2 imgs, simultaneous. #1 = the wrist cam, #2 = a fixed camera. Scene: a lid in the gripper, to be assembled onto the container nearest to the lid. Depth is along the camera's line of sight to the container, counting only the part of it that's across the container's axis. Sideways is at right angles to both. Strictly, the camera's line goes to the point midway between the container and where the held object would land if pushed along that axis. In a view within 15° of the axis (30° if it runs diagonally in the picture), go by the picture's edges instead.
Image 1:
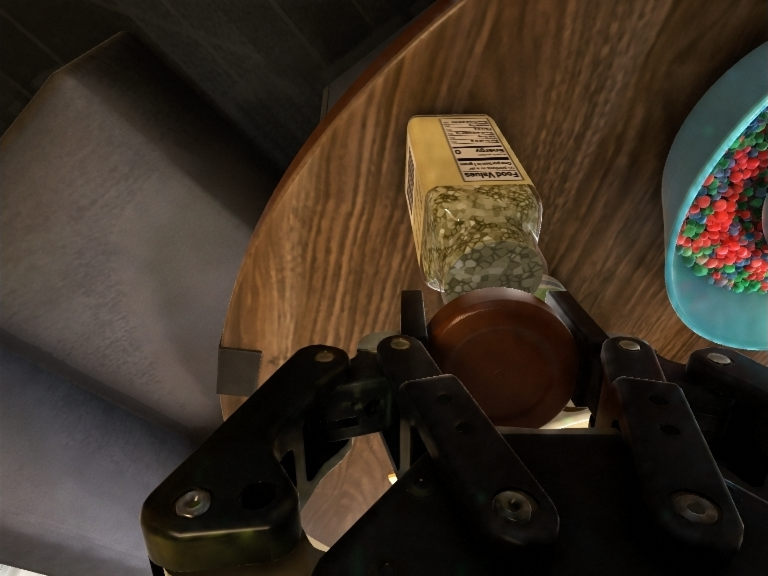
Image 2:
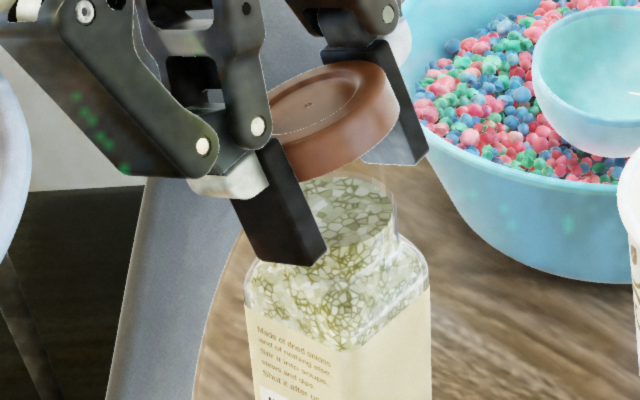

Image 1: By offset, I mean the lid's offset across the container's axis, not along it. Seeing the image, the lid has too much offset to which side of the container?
The left
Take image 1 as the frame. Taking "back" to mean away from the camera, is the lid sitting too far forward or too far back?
too far back
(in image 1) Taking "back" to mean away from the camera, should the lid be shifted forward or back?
forward
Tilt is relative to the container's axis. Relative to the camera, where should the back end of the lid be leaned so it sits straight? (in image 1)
Away from the camera
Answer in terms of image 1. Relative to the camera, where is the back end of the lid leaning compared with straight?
Toward the camera
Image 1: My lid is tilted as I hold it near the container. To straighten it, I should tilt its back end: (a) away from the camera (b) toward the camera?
a
